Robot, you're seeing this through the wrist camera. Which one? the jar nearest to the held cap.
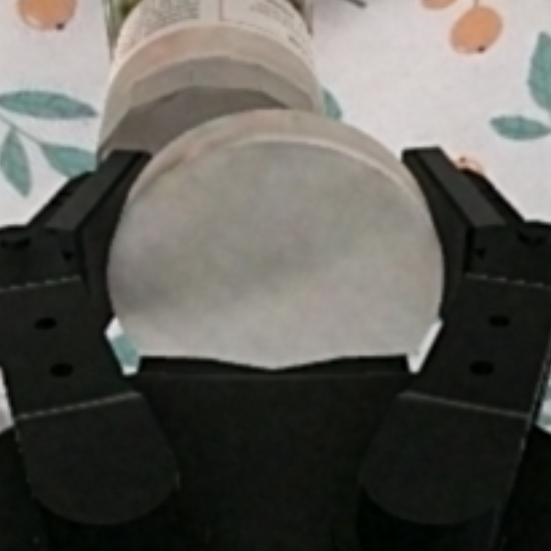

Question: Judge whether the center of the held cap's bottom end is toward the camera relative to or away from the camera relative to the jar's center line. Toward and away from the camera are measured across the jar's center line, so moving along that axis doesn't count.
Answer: Toward

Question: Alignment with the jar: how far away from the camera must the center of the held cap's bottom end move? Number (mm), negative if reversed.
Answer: 2.2

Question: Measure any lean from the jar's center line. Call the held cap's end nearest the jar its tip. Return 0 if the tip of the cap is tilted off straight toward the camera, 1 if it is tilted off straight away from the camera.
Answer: 1

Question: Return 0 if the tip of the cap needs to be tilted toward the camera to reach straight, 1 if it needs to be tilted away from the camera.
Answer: 0
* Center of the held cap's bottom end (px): [276, 254]
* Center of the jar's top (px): [215, 187]
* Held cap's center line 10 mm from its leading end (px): [275, 285]
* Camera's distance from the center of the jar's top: 15.6 cm

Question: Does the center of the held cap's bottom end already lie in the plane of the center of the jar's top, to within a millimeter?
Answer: No
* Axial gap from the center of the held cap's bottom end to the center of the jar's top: 21.7 mm
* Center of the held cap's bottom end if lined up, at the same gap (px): [216, 266]
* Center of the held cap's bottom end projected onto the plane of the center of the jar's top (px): [268, 176]
